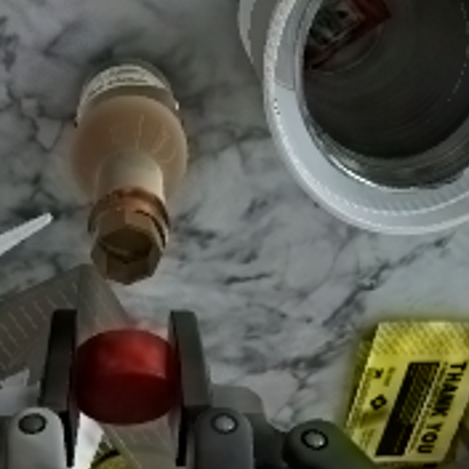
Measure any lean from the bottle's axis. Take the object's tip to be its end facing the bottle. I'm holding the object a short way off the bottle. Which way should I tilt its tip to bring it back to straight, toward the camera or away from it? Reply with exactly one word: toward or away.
away
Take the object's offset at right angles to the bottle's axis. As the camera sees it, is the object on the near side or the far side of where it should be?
the far side
